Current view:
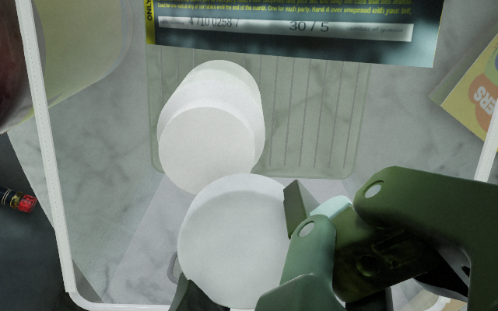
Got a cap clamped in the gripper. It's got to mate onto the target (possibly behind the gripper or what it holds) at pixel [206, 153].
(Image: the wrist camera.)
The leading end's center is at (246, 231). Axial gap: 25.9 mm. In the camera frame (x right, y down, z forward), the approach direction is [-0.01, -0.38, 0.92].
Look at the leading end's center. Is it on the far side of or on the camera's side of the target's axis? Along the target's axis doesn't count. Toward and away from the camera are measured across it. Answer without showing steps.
Far side
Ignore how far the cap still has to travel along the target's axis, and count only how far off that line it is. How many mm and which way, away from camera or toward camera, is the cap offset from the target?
19.5 mm away from the camera.
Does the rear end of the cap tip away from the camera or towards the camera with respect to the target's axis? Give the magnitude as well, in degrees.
Towards, 6.3°
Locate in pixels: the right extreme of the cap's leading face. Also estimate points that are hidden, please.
(307, 238)
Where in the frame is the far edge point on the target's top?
(203, 196)
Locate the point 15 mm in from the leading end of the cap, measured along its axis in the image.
(244, 251)
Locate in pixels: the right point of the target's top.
(255, 158)
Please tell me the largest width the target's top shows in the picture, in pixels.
97 px
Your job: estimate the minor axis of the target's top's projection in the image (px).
88 px
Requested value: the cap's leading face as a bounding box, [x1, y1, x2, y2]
[184, 173, 307, 285]
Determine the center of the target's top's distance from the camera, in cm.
16.4 cm
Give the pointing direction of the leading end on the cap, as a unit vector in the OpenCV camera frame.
[0.03, -0.27, 0.96]
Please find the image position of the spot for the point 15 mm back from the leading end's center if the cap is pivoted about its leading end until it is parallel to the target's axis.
(246, 256)
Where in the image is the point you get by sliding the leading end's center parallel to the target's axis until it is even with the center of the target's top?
(245, 198)
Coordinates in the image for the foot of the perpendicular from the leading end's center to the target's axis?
(200, 181)
